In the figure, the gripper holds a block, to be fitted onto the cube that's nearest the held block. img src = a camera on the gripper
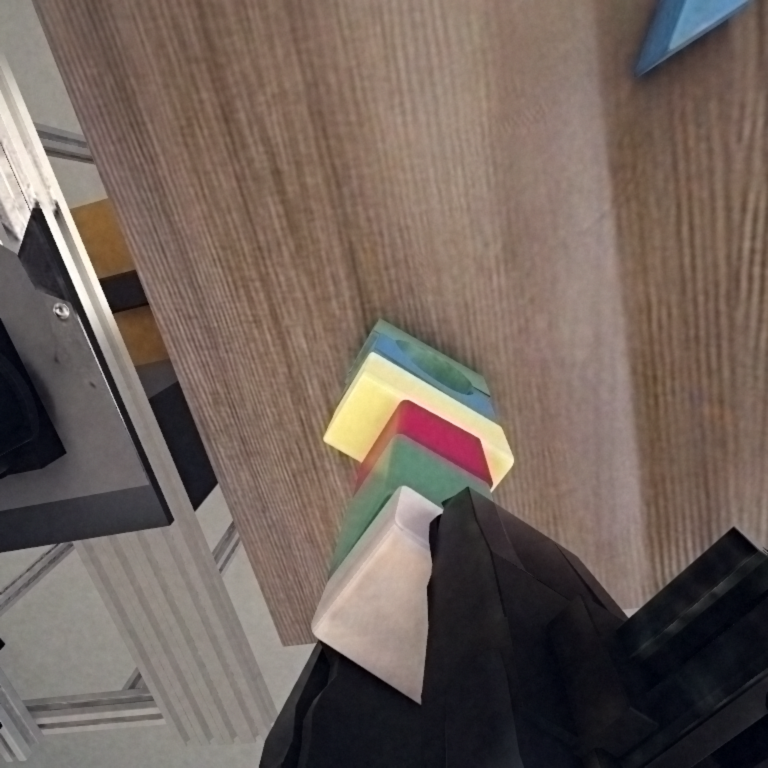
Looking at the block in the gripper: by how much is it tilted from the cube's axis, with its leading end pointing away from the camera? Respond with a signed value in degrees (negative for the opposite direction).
+4
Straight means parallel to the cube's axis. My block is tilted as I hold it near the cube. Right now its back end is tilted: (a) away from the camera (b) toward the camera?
b
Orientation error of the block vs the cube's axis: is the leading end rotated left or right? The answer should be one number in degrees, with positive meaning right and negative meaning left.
+4
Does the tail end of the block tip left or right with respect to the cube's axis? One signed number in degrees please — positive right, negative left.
-4
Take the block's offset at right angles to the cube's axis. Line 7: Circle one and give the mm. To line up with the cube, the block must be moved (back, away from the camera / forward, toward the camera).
Back, away from the camera, 3 mm
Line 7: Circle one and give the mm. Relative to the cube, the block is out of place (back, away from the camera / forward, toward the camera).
Forward, toward the camera, 3 mm
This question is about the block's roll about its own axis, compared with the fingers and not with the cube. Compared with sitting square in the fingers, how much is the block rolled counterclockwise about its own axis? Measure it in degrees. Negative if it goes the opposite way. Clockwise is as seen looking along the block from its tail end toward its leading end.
+1
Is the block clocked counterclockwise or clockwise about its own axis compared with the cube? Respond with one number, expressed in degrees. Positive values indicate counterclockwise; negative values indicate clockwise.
-2
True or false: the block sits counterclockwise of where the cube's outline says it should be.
False.
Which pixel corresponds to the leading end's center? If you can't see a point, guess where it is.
[425, 572]
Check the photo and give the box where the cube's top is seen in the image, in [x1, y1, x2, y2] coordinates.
[321, 488, 513, 646]
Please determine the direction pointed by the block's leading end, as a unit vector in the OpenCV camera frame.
[0.15, -0.26, 0.95]
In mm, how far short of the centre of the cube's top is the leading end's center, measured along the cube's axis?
3 mm
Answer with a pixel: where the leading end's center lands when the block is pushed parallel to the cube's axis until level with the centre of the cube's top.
[425, 562]
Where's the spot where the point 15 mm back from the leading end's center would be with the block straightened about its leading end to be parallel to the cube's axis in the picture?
[424, 633]
